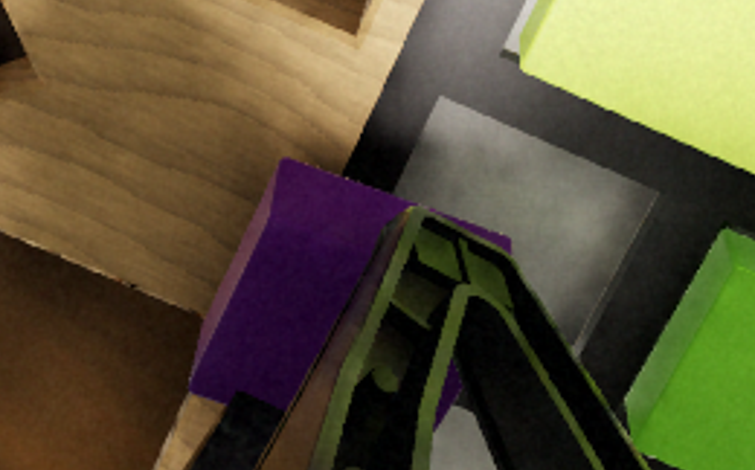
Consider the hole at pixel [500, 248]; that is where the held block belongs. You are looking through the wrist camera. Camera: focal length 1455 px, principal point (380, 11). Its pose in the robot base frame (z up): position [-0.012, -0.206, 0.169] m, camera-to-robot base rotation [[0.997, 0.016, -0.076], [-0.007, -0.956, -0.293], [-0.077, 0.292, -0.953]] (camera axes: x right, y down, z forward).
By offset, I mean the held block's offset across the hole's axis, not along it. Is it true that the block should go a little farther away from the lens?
Yes
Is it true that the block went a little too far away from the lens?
No
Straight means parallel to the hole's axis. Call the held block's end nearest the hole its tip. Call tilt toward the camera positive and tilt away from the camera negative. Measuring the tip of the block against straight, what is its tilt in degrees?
+14°
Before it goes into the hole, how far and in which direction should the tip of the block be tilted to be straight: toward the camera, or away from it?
14° away from the camera
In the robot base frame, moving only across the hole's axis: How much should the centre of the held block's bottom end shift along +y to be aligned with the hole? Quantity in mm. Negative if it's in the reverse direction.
-2.1
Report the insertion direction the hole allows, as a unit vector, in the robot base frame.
[0.00, 0.00, -1.00]
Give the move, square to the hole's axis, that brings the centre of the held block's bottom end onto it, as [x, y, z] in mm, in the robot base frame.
[16.6, -2.1, 0.0]
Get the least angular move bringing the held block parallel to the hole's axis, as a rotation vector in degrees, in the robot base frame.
[-14, -1, 0]
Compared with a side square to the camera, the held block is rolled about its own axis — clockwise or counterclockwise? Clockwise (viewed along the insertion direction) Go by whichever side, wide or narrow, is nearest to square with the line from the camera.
clockwise
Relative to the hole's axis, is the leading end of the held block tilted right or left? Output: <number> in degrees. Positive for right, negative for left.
-2
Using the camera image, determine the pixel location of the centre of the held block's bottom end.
(353, 280)
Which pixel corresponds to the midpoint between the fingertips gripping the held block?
(360, 335)
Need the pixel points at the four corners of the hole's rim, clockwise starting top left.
(439, 94), (668, 194), (559, 393), (340, 299)
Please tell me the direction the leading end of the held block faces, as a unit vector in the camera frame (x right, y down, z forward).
[0.06, -0.52, 0.85]
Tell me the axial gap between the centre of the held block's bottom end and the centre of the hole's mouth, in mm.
13.5 mm
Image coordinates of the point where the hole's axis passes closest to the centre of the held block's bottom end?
(501, 302)
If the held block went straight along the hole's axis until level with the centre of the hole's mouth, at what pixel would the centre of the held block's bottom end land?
(364, 228)
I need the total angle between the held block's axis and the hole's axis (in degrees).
14°
